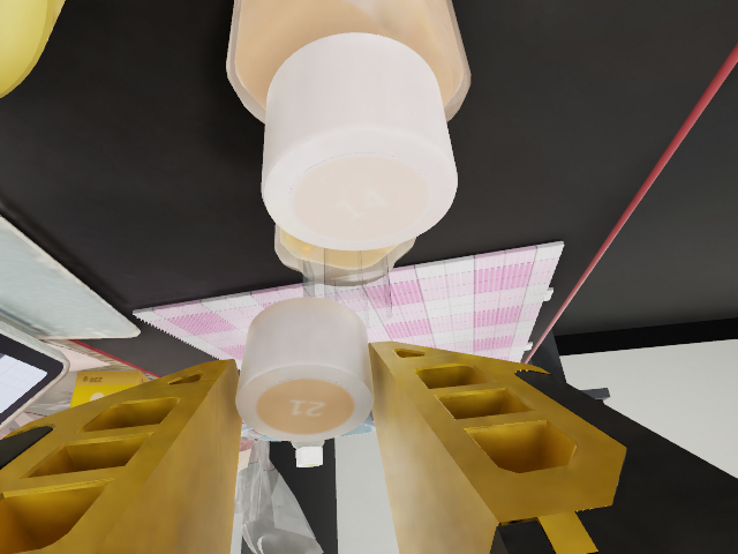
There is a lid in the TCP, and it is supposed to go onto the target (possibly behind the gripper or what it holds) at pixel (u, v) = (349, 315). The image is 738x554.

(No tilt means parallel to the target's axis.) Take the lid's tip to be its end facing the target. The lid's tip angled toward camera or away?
away
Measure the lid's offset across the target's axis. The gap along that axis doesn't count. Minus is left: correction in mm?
10.1 mm
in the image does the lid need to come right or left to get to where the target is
right
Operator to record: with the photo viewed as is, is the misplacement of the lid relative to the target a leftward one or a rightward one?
Leftward
